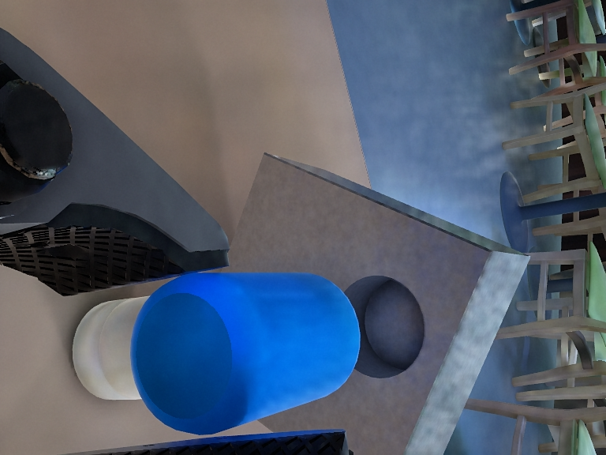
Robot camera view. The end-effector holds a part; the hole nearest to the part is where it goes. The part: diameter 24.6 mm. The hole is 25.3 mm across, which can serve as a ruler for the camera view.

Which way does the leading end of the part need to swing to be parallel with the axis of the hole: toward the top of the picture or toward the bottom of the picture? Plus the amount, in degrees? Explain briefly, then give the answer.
Leading end at (303, 335)
30 mm back along its center line: (207, 351)
If it were straight, that would be at (195, 348)
The difference has a component of 4.2 px toward the bottom of the picture
At about 6.54 px/mm, that's 4.2 / 6.54 = 0.6 mm
Its tail end leans asin(0.6 / 30) = 1° that way, so its leading end points toward the top of the picture
Answer: Down, 1 degree
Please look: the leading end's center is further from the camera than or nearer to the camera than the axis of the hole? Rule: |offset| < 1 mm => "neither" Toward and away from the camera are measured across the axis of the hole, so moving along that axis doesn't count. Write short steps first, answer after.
Leading end at (303, 335), hole at (376, 326)
Gap along the axis ≈ 37.9 mm
Pushed straight in, it lands at (389, 325)
Its miss has a component of 12.5 px nearer to the camera
Scale that way ≈ 3.61 px/mm
Offset = 12.5 / 3.61 = 3.5 mm
Answer: Nearer
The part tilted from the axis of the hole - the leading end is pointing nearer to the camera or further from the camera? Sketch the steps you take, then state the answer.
If it were straight, the part would be seen about 34° from end-on
It's seen about 30° from end-on
Its tail end leans 34 - 30 = 4° nearer to the camera, so its leading end points further from the camera
Answer: Further
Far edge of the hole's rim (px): (333, 331)
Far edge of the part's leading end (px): (251, 341)
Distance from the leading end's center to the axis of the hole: 3.5 mm
